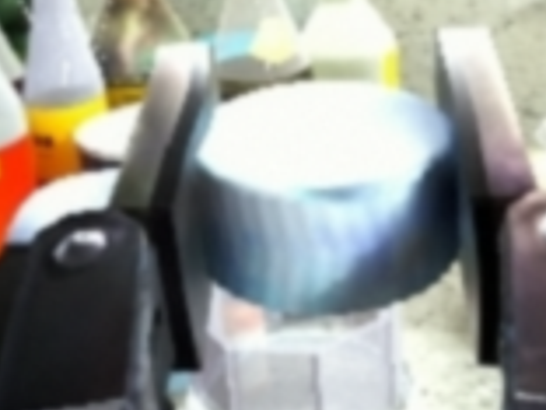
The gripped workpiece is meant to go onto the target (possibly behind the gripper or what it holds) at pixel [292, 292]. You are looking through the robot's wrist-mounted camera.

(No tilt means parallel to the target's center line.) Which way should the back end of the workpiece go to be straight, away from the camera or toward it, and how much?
Away from the camera, 5 degrees.
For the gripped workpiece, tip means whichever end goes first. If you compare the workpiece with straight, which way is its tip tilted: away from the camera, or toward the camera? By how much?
Away from the camera, 5 degrees
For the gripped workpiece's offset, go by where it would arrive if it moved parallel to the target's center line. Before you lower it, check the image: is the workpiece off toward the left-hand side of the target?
No
